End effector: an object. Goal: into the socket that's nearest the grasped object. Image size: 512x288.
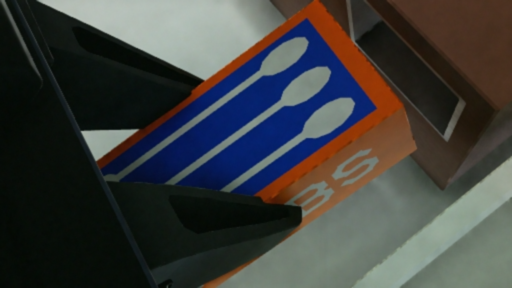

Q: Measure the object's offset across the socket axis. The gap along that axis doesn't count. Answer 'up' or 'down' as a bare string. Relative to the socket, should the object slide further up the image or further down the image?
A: down
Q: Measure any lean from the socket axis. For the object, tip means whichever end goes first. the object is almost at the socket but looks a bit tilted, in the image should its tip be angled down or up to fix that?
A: its tip should be angled up.
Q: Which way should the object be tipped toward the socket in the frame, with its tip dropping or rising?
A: rising
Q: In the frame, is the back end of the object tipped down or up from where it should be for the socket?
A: up
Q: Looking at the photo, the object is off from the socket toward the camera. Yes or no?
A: Yes
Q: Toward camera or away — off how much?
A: 2 mm toward the camera.
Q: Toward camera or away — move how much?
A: 2 mm away from the camera.
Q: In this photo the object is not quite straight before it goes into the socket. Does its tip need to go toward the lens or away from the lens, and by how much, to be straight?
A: Away from the lens, 5°
